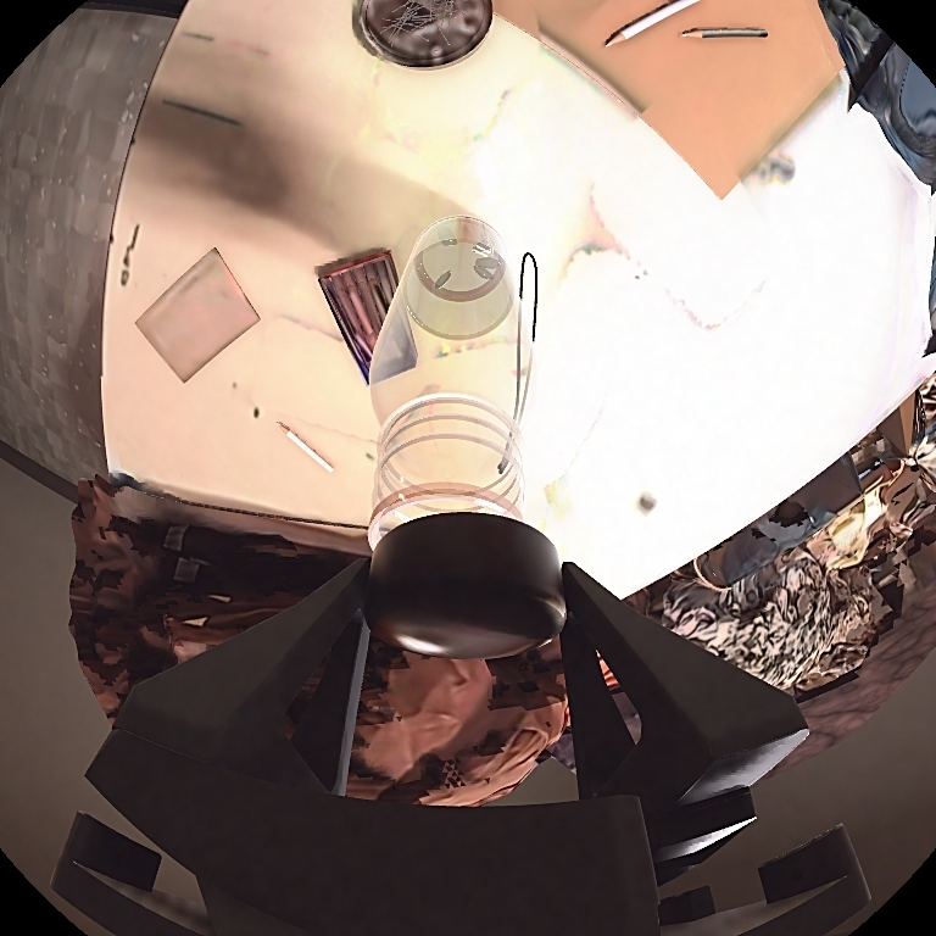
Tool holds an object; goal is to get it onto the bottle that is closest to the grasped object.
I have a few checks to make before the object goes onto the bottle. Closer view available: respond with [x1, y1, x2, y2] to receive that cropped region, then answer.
[340, 370, 670, 700]
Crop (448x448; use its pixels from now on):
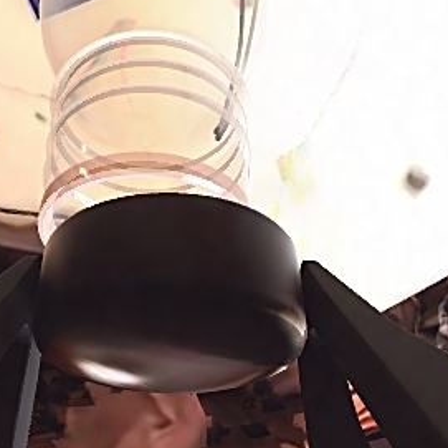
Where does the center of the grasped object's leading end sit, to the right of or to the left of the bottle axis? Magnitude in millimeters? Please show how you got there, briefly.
Leading end at (170, 267), bottle at (144, 239)
Gap along the axis ≈ 5.3 mm
Pushed straight on, it lands at (170, 246)
Its miss has a component of 26.0 px right
Scale that way ≈ 4.63 px/mm
Offset = 26.0 / 4.63 = 5.6 mm
Answer: 5.6 mm right
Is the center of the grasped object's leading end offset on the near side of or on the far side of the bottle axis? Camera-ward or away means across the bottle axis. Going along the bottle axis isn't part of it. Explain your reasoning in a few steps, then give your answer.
Leading end at (170, 267), bottle at (144, 239)
Gap along the axis ≈ 5.3 mm
Pushed straight on, it lands at (170, 246)
Its miss has a component of 6.4 px to the far side
Scale that way ≈ 2.47 px/mm
Offset = 6.4 / 2.47 = 2.6 mm
Answer: Far side
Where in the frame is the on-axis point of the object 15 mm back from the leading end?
(169, 332)
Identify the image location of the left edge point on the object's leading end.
(45, 262)
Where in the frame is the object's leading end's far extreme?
(167, 319)
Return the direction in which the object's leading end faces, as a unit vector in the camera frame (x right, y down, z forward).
[0.01, -0.73, 0.69]
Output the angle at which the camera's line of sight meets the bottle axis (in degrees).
57
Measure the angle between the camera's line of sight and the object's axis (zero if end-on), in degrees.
60
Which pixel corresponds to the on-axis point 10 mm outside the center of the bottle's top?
(143, 280)
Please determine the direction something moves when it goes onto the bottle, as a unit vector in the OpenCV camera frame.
[0.00, -0.72, 0.69]
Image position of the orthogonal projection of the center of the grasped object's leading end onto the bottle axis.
(144, 260)
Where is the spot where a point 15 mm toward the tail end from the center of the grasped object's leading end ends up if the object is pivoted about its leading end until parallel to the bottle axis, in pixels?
(170, 332)
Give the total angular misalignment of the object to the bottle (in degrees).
1
